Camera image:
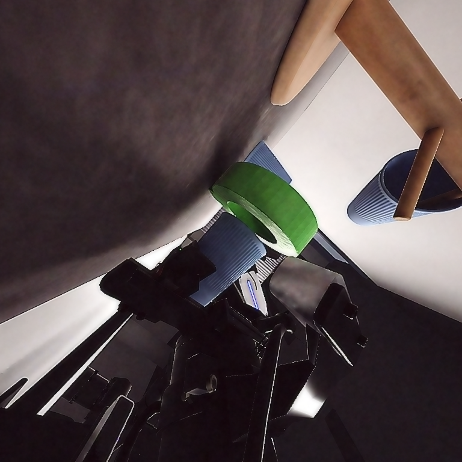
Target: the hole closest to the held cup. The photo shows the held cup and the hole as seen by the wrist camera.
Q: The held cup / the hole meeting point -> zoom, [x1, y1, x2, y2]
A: [190, 170, 320, 300]
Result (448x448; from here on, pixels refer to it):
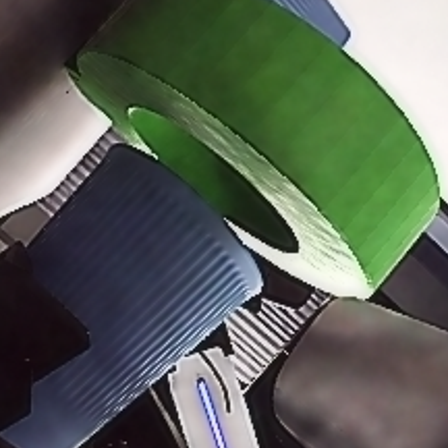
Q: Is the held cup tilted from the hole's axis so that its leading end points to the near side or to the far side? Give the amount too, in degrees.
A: Far side, 9 degrees
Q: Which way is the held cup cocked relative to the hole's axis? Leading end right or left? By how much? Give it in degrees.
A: Right, 4 degrees
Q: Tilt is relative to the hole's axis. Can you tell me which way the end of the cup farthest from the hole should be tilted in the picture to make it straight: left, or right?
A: Right
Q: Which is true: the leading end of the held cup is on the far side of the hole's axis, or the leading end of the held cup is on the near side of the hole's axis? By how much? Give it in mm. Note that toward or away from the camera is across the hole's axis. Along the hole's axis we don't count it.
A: Unclear from this view: probably between 7 mm to the near side and 10 mm to the far side. A closer look or another angle would help.
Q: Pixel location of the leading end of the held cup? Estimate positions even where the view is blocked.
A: (181, 219)
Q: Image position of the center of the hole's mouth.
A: (209, 183)
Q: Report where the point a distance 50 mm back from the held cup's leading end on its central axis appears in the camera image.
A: (93, 309)
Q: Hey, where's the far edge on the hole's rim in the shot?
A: (197, 196)
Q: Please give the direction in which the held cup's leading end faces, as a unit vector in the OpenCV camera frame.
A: [0.70, -0.68, 0.21]
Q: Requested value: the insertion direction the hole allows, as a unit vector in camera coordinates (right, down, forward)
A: [0.65, -0.75, 0.06]
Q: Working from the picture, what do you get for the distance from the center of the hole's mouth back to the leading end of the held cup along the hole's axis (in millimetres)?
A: 19 mm
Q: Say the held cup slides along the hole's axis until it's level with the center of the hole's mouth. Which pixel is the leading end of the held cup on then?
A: (211, 185)
